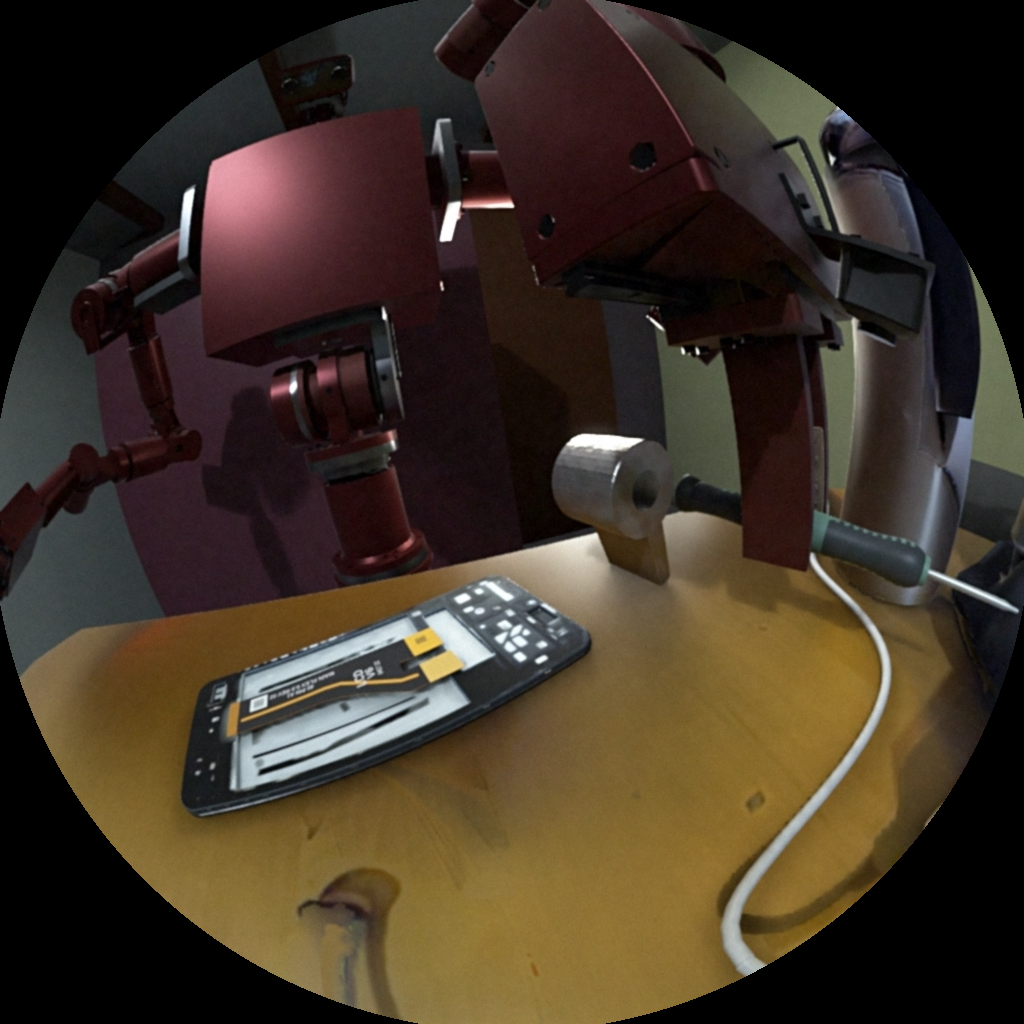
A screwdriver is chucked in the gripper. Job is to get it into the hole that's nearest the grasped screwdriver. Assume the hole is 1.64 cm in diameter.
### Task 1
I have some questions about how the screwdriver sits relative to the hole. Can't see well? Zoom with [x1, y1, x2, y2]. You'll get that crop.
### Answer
[620, 400, 790, 570]
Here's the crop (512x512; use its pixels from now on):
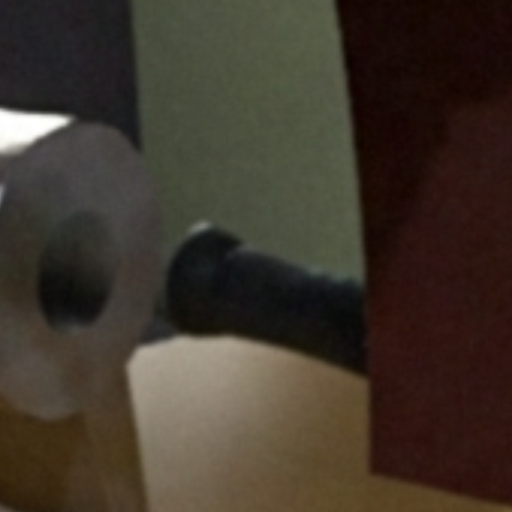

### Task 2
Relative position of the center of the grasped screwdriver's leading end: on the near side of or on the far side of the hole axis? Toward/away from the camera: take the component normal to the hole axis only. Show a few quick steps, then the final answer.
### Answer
Leading end at [184, 276], hole at [78, 273]
Gap along the axis ≈ 9.4 mm
Pushed straight in, it lands at [128, 264]
Its miss has a component of 47.5 px to the far side
Scale that way ≈ 4.38 px/mm
Offset = 47.5 / 4.38 = 10.8 mm
Answer: Far side
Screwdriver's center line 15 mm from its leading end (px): [280, 303]
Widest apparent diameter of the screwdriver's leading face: 103 px
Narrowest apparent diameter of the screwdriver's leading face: 52 px
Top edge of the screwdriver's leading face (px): [196, 226]
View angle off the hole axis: 52°
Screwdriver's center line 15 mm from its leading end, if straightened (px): [281, 298]
